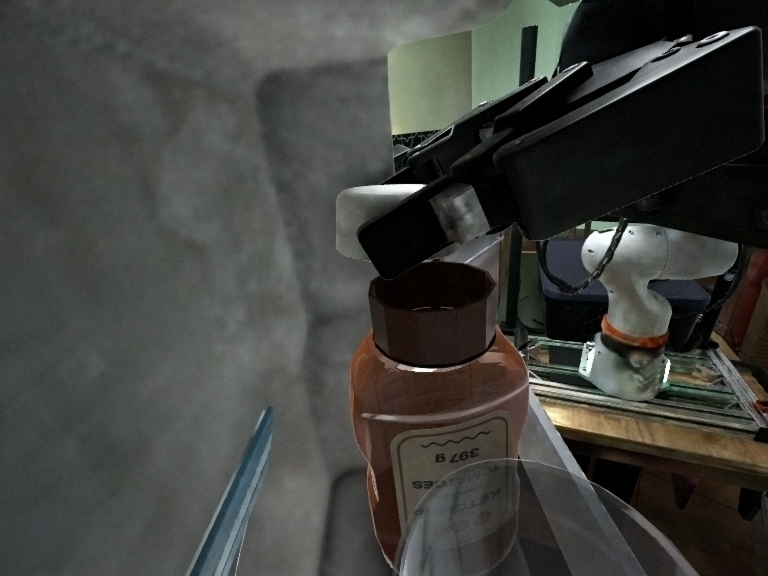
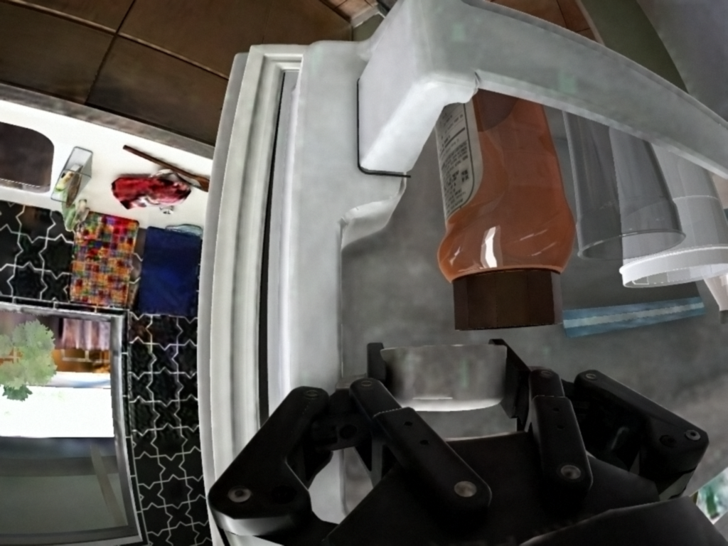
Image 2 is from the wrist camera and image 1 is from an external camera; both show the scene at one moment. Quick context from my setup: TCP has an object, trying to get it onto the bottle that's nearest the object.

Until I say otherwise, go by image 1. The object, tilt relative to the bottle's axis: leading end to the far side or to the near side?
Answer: near side
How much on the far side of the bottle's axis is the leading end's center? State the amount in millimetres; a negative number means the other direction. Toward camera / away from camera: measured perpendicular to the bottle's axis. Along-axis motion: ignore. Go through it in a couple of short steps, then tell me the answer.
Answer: Image 1: leading end at [397, 245], bottle at [429, 282]
Image 2: leading end at [443, 349], bottle at [508, 327]
Let g be the gap along the axis, d the offset away from image 1's camera, and s the offset to the right in image 1
s ≈ -11.8 mm
In image 1 it looks 17.3 mm out along the axis: 0.92 g + 0.4 d + 0.02 s = 17.3
In image 2 it looks -28.1 mm across the axis (right is positive): -0.81 d + 0.58 s = -28.1
Solving: g = 7.7 mm, d = 26.2 mm
=> 26.2
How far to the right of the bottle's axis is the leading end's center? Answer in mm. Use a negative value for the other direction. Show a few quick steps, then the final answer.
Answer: Leading end at [397, 245], bottle at [429, 282]
Gap along the axis ≈ 7.8 mm
Pushed straight on, it lands at [399, 261]
Its miss has a component of 28.5 px left
Scale that way ≈ 2.41 px/mm
Offset = 28.5 / 2.41 = 11.8 mm
=> -11.8
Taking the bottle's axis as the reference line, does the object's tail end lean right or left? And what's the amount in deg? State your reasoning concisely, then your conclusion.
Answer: Leading end at [397, 245]
20 mm back along its center line: [397, 198]
If it were straight, that would be at [393, 199]
The difference has a component of 4.2 px right
At about 2.38 px/mm, that's 4.2 / 2.38 = 1.8 mm
Its tail end leans asin(1.8 / 20) = 5° that way, so its leading end points left
=> 5° right
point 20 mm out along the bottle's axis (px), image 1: [426, 230]
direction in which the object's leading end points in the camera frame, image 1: [0.02, 0.93, 0.37]
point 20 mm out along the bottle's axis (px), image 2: [509, 374]
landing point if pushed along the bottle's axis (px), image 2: [442, 331]
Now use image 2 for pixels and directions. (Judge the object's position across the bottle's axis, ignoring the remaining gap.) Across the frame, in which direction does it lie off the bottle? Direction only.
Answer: left
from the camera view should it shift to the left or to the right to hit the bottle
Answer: to the right
